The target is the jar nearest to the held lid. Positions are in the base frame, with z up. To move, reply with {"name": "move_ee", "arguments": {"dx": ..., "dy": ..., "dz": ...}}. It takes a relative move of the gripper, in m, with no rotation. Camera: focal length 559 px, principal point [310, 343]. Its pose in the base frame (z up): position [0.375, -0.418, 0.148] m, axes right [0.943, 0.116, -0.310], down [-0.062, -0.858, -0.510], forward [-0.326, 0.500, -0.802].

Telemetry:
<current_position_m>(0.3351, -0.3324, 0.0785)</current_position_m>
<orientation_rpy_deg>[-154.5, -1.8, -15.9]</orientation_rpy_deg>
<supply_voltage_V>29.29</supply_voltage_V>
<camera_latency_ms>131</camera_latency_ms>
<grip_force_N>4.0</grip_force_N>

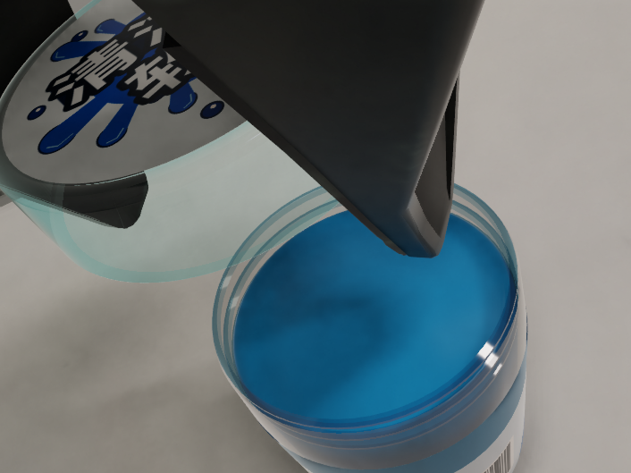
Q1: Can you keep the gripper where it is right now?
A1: {"name": "move_ee", "arguments": {"dx": 0.0000, "dy": 0.0000, "dz": 0.0000}}
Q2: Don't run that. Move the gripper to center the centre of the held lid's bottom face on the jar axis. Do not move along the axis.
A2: {"name": "move_ee", "arguments": {"dx": 0.0154, "dy": -0.0088, "dz": 0.0000}}
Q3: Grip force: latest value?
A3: 4.0 N
